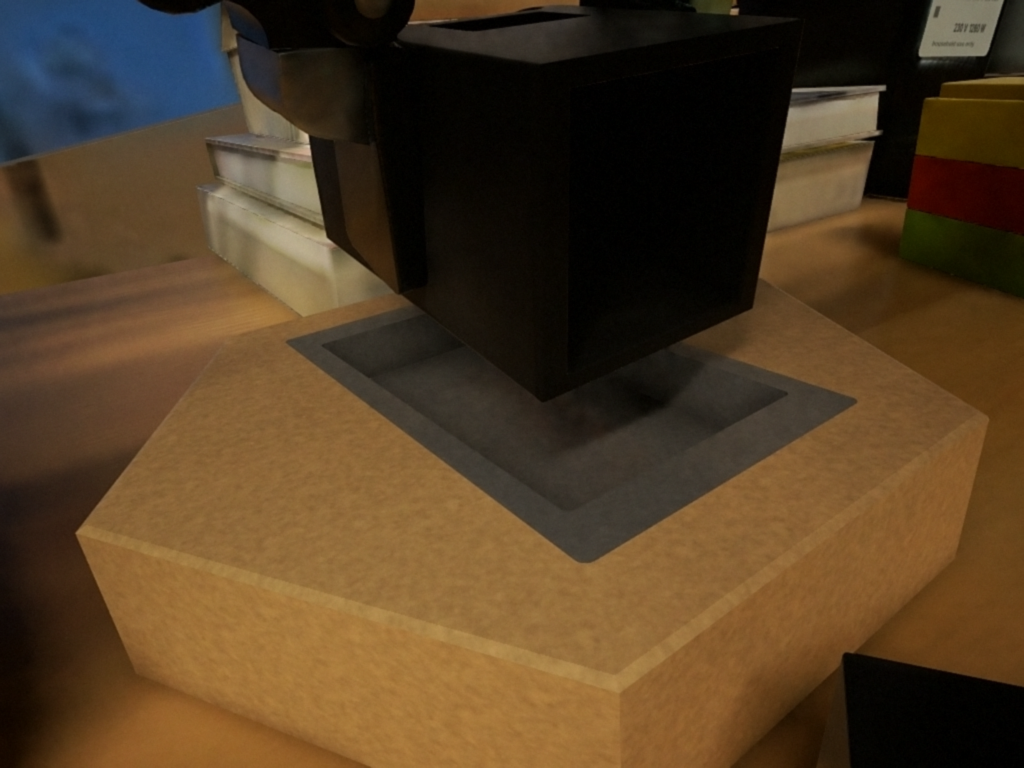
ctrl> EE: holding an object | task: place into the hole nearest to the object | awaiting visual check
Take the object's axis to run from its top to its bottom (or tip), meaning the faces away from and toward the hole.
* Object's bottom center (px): (510, 268)
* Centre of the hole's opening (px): (520, 365)
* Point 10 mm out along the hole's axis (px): (516, 316)
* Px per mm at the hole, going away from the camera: 2.0
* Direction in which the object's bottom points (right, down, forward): [0.05, 0.83, 0.55]
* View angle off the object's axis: 66°
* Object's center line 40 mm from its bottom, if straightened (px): (491, 39)
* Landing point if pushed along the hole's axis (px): (517, 349)

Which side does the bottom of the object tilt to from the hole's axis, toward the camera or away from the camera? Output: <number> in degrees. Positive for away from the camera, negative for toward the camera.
9

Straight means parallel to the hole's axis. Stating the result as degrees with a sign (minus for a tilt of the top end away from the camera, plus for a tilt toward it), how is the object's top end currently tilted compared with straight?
+9°

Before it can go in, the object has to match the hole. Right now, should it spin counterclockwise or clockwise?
counterclockwise

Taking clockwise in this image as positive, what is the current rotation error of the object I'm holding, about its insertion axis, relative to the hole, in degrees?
+3°

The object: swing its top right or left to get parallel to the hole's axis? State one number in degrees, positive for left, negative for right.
1

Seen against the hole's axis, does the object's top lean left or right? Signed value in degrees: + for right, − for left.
1

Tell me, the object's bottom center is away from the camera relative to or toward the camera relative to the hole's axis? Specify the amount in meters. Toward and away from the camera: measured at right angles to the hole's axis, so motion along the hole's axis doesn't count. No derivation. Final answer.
Away, 0.0082 m

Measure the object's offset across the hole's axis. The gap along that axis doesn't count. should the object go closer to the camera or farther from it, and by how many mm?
closer to the camera, 8.2 mm

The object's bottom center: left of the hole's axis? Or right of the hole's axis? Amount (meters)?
Left, 0.0004 m

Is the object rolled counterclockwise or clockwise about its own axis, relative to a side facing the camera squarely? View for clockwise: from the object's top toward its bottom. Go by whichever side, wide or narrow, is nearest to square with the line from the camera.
Counterclockwise
